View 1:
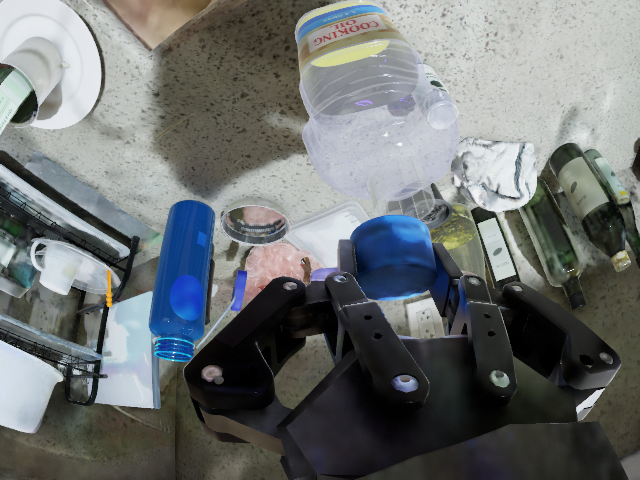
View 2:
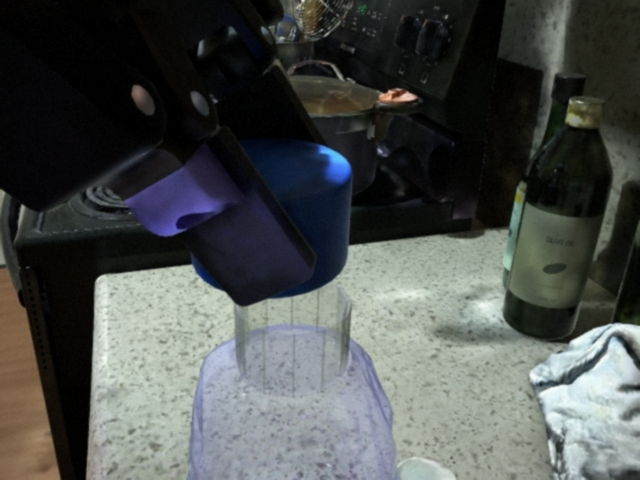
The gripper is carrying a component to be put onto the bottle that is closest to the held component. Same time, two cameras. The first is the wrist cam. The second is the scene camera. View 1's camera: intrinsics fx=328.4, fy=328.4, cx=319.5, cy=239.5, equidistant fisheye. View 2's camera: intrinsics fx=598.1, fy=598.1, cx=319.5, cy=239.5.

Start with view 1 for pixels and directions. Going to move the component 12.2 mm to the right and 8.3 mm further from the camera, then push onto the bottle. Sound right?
No. Swing the component's back end 4.2 deg to the right, pivoting on its leading end. Then make that move, and push it straight on.
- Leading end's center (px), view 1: (389, 237)
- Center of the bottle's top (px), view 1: (405, 207)
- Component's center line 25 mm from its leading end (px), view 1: (394, 282)
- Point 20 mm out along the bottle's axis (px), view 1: (413, 236)
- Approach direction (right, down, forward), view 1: [-0.07, -0.84, 0.54]
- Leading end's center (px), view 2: (270, 256)
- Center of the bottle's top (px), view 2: (293, 301)
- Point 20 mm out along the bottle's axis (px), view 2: (294, 242)
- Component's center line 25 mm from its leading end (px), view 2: (268, 171)
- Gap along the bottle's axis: 22.1 mm
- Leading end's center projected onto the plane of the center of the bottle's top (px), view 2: (270, 324)
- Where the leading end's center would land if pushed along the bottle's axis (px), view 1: (382, 204)
